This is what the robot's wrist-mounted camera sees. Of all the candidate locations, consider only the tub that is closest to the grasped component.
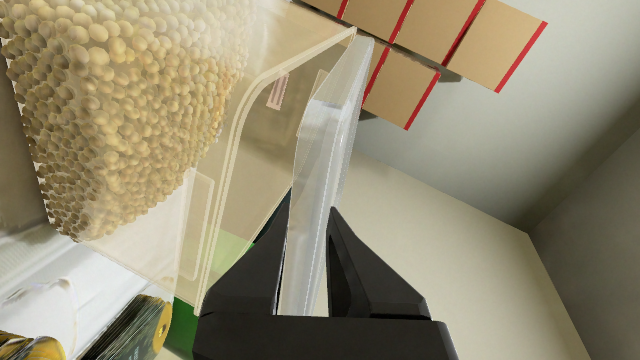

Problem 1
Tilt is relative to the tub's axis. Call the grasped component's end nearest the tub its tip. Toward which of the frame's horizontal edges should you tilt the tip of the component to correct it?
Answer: Toward the top edge
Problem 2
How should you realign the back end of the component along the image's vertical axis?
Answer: Tilt it down
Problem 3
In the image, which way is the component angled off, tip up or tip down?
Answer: Tip down
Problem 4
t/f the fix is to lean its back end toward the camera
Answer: false
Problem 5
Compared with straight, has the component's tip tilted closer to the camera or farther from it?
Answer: Farther from the camera.
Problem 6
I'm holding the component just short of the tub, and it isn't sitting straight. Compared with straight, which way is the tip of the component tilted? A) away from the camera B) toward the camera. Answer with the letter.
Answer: A
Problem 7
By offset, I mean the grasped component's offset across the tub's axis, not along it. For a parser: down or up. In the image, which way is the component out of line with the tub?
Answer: down
